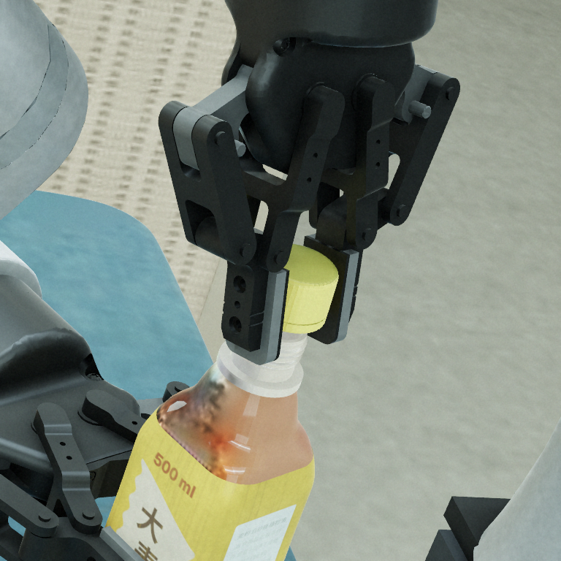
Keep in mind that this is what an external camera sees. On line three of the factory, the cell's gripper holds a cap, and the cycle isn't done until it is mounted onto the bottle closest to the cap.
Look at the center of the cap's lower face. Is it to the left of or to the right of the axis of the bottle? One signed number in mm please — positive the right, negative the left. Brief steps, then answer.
Lower end at x=284, y=311, bottle at x=276, y=322
Gap along the axis ≈ 6.8 mm
Pushed straight on, it lands at x=279, y=325
Its miss has a component of 4.0 px to the right
Scale that way ≈ 2.67 px/mm
Offset = 4.0 / 2.67 = 1.5 mm
Answer: 1.5
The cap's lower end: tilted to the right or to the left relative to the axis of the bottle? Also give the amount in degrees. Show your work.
Lower end at x=284, y=311
20 mm back along its center line: x=298, y=266
If it were straight, that would be at x=301, y=267
The difference has a component of 2.3 px to the left
At about 2.72 px/mm, that's 2.3 / 2.72 = 0.8 mm
Its rear end leans asin(0.8 / 20) = 2° that way, so its lower end points to the right
Answer: right, 2°
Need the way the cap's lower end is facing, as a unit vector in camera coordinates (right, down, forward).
[-0.26, 0.83, 0.49]
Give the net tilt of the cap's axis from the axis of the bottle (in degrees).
3°
